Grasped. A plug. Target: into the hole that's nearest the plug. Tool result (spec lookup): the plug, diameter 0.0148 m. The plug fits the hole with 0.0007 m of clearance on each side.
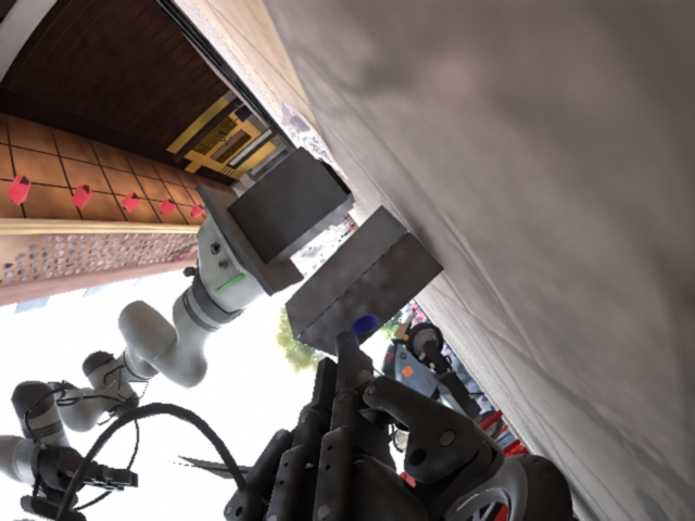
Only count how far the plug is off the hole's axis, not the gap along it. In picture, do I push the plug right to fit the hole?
Yes

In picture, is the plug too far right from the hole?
No

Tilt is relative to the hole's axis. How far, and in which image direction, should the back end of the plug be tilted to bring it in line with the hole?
11° to the right

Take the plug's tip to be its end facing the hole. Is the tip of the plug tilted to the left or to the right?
The tip is tilted to the right.

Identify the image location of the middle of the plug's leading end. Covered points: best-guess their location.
(345, 336)

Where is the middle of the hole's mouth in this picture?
(364, 324)

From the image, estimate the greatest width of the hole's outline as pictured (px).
25 px

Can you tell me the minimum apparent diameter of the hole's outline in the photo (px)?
15 px

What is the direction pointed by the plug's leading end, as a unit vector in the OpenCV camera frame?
[-0.13, -0.55, 0.82]

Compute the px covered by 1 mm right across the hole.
1.5

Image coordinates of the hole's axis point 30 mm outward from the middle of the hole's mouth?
(383, 359)

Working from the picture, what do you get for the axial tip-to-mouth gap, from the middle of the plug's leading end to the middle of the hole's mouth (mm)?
3.0 mm

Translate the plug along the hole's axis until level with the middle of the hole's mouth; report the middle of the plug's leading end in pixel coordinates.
(344, 333)
